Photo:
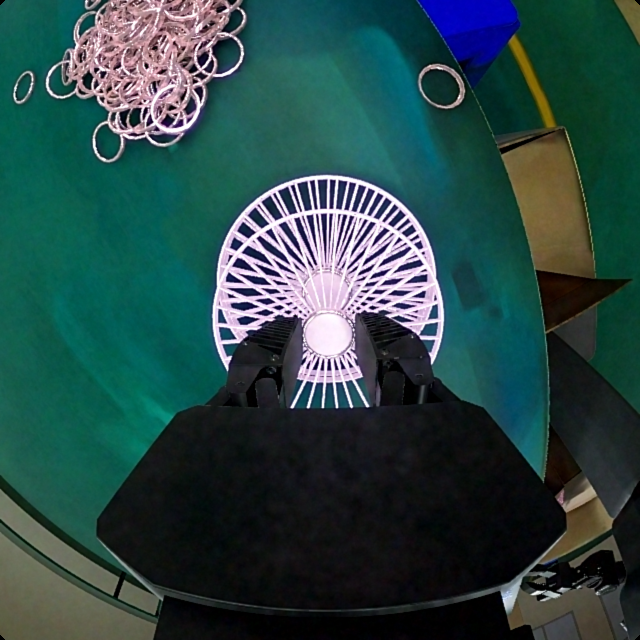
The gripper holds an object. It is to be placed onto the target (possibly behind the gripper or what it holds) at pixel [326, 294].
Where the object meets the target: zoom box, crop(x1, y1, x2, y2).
crop(230, 180, 530, 480)
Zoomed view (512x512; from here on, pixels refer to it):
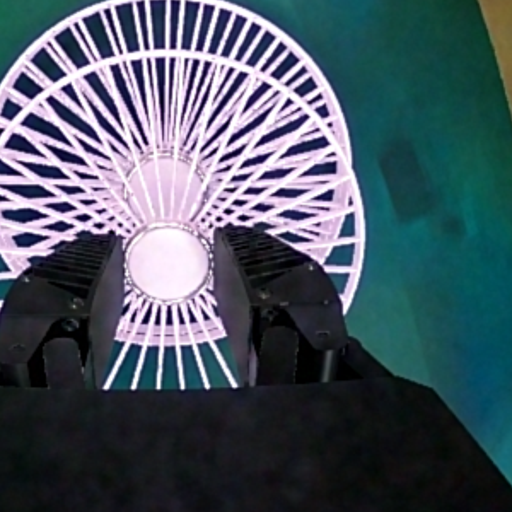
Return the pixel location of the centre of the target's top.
(165, 194)
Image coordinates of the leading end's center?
(167, 251)
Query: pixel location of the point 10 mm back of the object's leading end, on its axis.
(168, 262)
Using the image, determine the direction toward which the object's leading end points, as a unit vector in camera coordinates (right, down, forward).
[0.02, -0.35, 0.94]
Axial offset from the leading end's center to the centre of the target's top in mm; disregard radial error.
8 mm
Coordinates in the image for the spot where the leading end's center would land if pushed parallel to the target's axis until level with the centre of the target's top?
(167, 242)
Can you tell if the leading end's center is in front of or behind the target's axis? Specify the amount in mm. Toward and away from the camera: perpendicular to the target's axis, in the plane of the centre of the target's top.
Behind, 19 mm
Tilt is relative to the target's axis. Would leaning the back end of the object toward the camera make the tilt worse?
Yes
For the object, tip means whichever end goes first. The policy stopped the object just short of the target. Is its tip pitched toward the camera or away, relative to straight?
Its tip is pitched away from the camera.
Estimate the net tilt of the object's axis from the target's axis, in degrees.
5°
